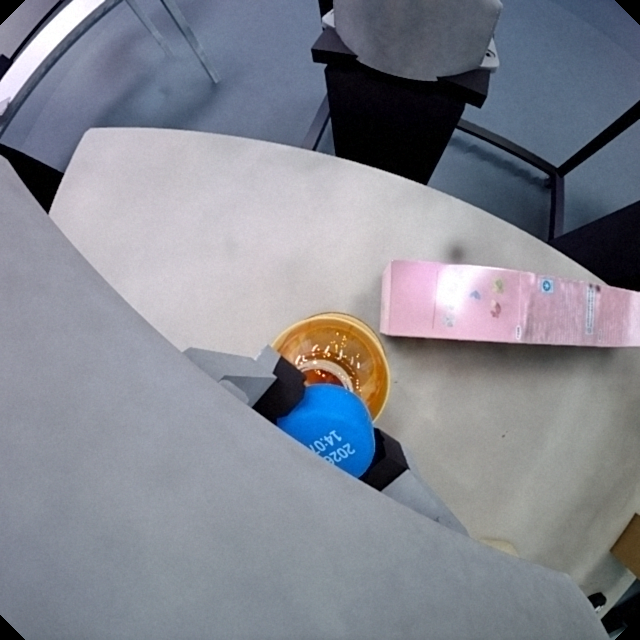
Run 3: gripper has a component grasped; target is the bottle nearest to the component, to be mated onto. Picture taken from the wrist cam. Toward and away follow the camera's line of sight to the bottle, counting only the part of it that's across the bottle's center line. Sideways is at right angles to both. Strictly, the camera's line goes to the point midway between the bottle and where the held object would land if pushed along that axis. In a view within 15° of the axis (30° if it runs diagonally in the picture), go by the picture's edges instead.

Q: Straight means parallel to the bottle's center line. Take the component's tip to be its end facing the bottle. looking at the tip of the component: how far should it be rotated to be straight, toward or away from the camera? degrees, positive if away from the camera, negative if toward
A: +13°
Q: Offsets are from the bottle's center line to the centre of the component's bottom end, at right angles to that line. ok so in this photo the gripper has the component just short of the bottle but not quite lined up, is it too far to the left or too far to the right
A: too far to the right
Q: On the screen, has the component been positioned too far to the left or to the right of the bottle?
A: It has been positioned too far to the right.
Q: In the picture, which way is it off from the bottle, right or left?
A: right
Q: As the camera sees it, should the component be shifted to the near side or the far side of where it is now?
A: the near side
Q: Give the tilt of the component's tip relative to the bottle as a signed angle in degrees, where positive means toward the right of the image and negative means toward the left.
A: -8°
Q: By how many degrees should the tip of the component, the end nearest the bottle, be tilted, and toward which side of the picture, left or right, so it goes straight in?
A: 8° to the right
